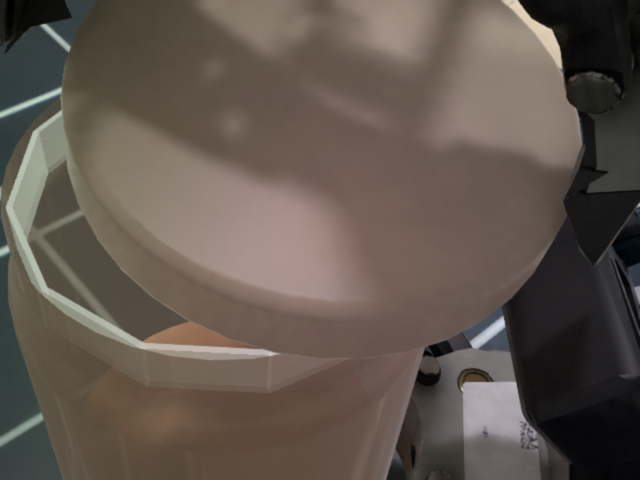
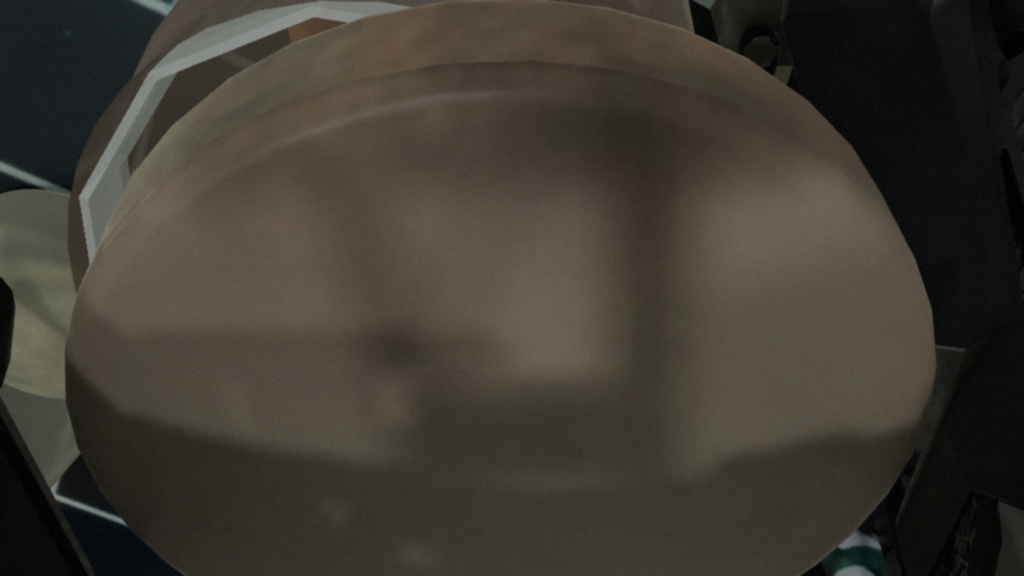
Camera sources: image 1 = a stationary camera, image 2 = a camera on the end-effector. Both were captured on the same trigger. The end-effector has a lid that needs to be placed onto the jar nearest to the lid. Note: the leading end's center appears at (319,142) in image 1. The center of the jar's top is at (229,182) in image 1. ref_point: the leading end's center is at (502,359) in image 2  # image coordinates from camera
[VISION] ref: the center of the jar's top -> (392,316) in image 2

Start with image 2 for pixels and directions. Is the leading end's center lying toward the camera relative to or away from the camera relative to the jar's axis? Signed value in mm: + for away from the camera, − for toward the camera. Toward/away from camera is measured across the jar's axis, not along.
-9.8
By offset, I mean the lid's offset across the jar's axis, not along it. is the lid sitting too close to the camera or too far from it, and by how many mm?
too close to the camera, 9.8 mm
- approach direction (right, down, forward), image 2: [0.09, -0.58, 0.81]
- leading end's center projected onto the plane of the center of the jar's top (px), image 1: (314,193)
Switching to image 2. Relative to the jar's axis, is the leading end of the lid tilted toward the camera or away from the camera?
toward
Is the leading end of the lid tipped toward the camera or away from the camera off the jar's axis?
toward
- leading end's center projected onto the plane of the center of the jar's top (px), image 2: (512,292)
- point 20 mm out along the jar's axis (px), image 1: (229,116)
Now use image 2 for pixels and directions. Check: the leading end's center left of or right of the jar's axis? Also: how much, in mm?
17.3 mm right
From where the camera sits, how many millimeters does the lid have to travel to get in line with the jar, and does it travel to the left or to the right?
17.3 mm, to the left
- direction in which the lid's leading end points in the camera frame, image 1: [-0.15, 0.55, 0.82]
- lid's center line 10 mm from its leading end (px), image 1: (326,111)
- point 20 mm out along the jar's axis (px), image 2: (365,401)
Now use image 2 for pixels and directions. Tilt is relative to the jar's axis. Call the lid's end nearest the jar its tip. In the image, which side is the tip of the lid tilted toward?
Left
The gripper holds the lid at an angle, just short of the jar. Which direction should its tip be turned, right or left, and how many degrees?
Right, 7.7 degrees
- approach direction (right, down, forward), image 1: [-0.08, 0.66, 0.74]
